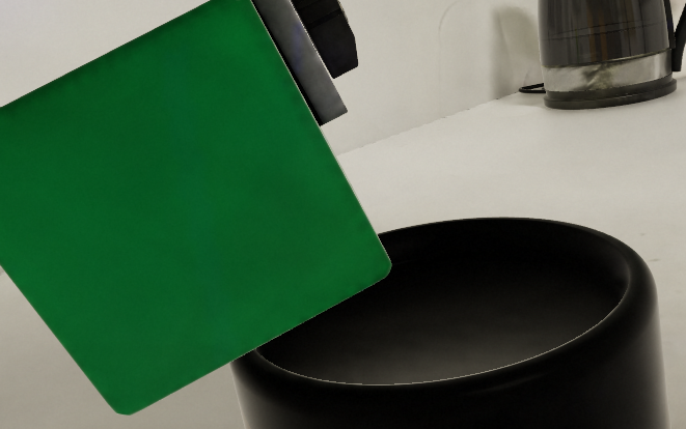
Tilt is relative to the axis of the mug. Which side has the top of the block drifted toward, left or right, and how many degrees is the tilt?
Left, 16.7°
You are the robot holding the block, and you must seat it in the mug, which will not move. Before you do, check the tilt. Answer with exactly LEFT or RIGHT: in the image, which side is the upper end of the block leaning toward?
LEFT
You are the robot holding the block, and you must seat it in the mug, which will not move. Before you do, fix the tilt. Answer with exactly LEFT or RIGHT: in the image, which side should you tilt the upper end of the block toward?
RIGHT
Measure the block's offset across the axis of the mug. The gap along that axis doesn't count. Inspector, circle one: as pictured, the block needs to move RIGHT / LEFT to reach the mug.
Right
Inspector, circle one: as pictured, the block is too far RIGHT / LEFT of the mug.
Left
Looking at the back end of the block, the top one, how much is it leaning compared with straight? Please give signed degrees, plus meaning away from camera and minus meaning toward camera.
-4.5°
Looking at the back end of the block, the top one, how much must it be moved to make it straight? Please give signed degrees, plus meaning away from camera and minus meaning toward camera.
+4.5°
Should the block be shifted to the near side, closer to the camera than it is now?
No
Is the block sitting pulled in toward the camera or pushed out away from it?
Pulled in toward the camera, 5.6 mm.
